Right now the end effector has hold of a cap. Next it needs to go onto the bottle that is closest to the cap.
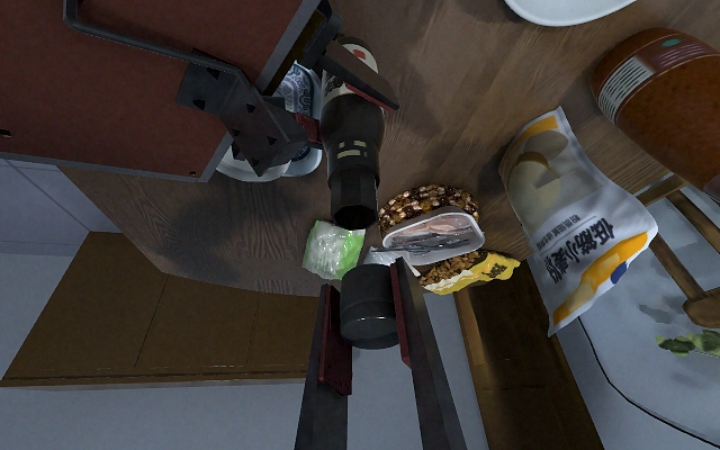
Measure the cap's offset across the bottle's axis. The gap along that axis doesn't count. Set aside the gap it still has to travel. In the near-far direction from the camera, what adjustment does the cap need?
Move it nearer the camera.

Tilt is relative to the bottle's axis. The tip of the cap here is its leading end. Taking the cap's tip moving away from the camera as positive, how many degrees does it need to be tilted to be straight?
-14.9°

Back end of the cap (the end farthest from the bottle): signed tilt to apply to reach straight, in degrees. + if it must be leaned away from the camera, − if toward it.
14.9°
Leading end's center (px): [371, 283]
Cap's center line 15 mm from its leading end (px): [373, 310]
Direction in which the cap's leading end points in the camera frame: [-0.02, -0.67, 0.74]
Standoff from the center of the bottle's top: 30.6 mm
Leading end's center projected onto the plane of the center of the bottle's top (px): [368, 231]
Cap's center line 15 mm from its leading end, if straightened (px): [373, 313]
